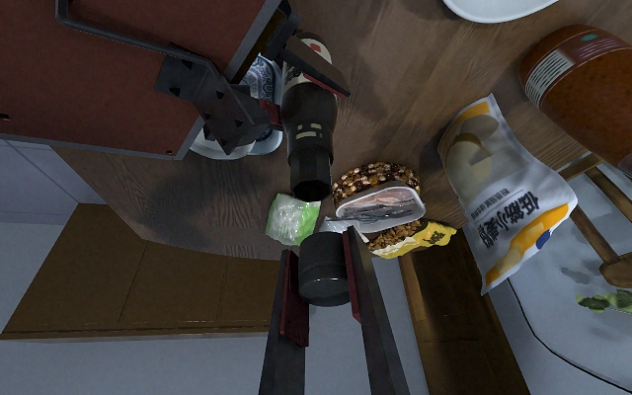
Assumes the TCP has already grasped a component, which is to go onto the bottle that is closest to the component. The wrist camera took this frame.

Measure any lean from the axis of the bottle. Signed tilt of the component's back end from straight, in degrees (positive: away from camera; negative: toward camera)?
-15°
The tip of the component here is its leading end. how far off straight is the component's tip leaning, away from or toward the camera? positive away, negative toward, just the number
+15°
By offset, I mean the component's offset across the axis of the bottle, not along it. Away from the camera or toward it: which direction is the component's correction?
Toward the camera.
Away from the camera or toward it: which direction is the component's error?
Away from the camera.
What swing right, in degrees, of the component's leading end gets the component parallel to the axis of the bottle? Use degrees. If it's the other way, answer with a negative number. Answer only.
0
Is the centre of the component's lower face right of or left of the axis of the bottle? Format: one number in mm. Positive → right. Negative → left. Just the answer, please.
+6.8
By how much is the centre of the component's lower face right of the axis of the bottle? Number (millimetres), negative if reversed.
+6.8
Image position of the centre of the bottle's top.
(311, 191)
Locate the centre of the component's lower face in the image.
(326, 248)
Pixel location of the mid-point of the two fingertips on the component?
(325, 250)
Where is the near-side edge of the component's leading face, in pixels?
(326, 231)
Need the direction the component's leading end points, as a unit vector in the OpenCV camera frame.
[-0.02, -0.67, 0.74]
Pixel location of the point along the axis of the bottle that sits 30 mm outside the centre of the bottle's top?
(313, 238)
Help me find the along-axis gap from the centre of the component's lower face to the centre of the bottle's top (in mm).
30.6 mm
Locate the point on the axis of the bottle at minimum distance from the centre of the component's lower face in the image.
(313, 239)
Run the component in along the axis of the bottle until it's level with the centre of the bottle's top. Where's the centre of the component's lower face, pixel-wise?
(323, 203)
